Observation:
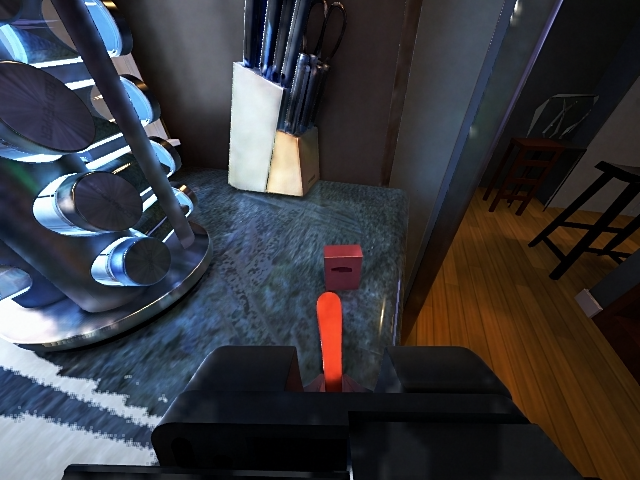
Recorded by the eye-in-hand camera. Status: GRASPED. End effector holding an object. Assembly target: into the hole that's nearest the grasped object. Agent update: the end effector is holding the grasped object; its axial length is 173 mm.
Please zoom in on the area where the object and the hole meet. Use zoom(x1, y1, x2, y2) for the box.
zoom(220, 240, 380, 400)
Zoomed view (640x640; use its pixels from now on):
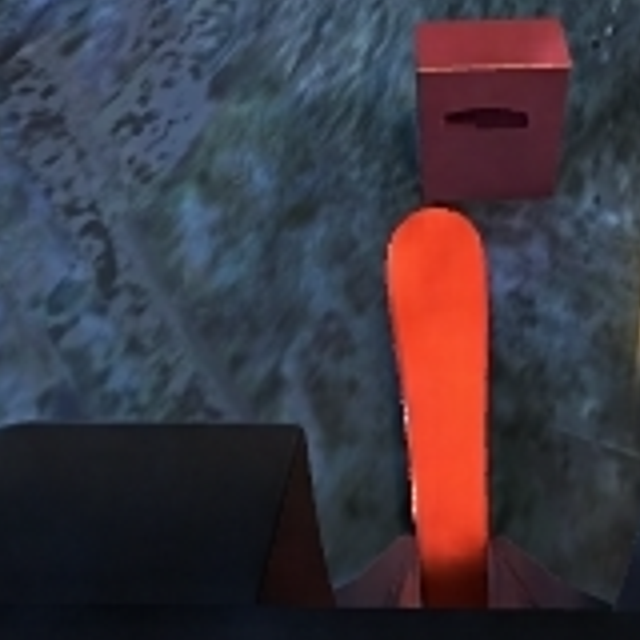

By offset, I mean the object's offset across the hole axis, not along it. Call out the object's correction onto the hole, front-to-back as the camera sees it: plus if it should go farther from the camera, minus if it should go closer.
-3 mm

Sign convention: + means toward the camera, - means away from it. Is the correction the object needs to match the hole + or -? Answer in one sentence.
The correction is +.
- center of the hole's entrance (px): (485, 119)
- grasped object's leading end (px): (434, 213)
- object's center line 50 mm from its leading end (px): (449, 427)
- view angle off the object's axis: 53 degrees
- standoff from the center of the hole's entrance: 27 mm
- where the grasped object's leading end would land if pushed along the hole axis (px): (429, 132)
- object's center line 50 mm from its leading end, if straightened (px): (447, 426)
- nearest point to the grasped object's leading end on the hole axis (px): (496, 200)
